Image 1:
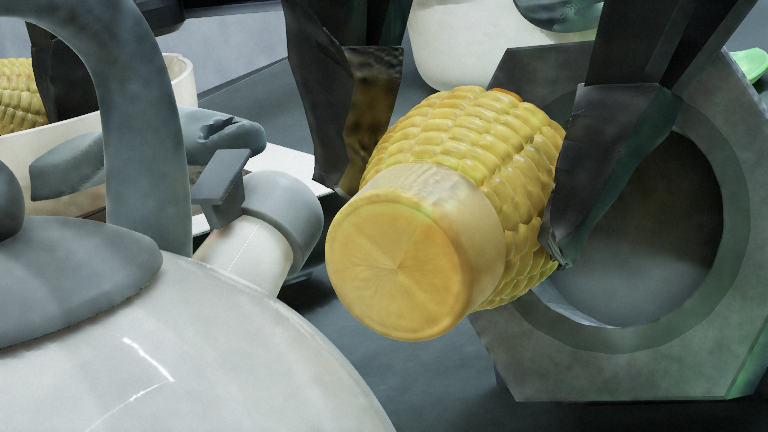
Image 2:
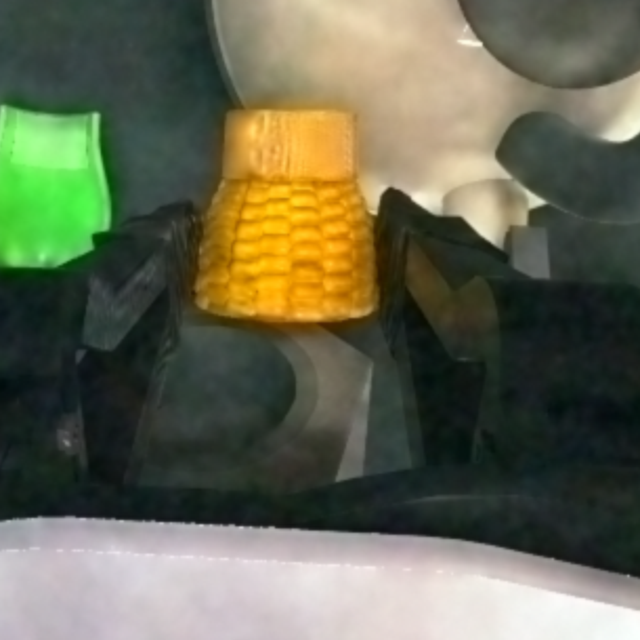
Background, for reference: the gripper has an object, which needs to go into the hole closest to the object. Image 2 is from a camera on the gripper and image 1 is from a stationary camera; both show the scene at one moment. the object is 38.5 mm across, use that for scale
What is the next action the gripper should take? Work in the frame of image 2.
Swing the object's tail end 3° to the left and 26° nearer to the camera, pivoting on its leading end. Move the object 18.3 mm to the left and 1.7 mm further from the camera. Then push it straight in.
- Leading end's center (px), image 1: [487, 184]
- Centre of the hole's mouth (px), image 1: [612, 217]
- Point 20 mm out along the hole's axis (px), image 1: [588, 208]
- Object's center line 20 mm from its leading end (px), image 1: [443, 225]
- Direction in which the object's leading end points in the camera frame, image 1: [0.42, -0.36, 0.83]
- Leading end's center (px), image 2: [285, 305]
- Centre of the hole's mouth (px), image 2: [204, 384]
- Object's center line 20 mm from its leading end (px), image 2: [288, 208]
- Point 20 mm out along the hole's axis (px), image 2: [199, 315]
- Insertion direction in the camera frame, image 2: [0.05, 0.79, 0.61]
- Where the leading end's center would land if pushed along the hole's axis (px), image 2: [285, 387]
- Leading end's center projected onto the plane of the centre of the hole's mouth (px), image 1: [521, 196]

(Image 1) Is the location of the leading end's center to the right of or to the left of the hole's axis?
Left

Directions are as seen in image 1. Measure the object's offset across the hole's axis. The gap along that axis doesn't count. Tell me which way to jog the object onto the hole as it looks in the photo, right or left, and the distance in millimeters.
Right, 17.8 millimeters
